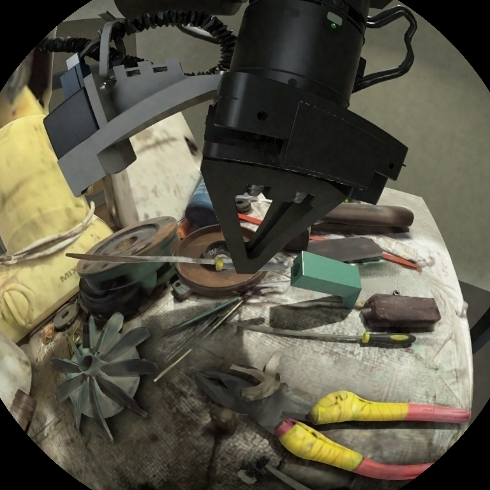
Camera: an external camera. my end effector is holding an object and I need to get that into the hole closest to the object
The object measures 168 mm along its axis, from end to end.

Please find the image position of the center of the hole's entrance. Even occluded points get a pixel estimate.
[296, 269]
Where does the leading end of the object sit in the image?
[292, 263]
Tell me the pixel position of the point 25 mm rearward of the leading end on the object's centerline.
[259, 263]
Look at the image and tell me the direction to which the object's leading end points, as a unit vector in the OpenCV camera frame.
[0.97, 0.03, 0.25]
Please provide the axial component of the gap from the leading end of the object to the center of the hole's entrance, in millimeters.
3.7
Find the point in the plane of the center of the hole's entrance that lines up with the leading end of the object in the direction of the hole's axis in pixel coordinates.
[296, 264]
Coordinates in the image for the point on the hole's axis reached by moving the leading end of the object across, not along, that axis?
[291, 268]
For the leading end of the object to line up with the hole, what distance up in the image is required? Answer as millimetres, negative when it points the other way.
-3.4
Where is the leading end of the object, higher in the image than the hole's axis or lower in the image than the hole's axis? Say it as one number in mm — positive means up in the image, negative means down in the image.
3.4
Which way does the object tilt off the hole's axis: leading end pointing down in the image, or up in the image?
Up
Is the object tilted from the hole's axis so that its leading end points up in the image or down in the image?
Up
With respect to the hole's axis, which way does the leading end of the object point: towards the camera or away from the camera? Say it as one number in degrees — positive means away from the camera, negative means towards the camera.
6
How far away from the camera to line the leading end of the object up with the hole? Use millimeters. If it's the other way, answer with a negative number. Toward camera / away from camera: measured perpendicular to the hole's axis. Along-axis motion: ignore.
-1.3
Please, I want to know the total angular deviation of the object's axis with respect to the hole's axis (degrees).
14
